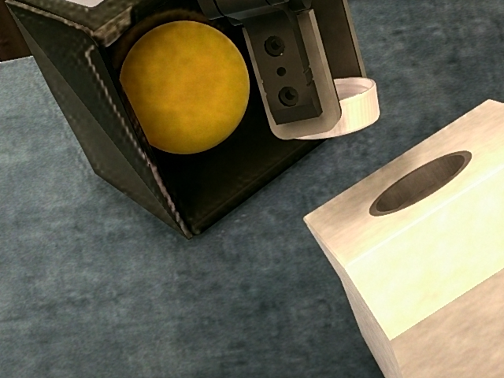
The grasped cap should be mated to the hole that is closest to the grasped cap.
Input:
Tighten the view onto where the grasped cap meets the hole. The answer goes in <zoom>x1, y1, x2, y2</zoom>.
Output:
<zoom>254, 40, 504, 290</zoom>
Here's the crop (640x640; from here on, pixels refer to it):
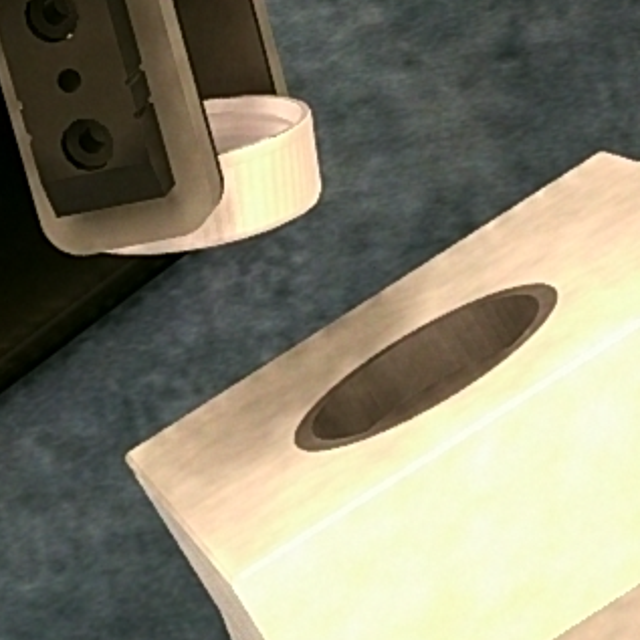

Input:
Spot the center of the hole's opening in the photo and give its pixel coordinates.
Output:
(424, 366)

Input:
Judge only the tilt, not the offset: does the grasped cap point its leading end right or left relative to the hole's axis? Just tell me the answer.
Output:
Left

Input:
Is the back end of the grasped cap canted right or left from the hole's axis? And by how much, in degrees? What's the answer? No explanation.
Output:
Right, 20°

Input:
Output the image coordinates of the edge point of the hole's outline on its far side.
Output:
(406, 340)

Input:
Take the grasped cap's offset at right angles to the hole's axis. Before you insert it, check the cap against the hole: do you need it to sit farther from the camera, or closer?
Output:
Closer

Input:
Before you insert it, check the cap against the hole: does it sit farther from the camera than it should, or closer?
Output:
Farther

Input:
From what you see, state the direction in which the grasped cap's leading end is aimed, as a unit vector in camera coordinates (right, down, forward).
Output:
[0.19, 0.94, 0.29]

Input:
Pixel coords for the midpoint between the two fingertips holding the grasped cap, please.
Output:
(165, 143)

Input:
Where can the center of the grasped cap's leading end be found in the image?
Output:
(198, 217)

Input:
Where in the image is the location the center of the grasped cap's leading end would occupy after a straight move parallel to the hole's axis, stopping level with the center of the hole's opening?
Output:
(318, 414)

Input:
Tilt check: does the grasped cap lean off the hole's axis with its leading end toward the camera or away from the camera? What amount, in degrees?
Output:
Away, 5°
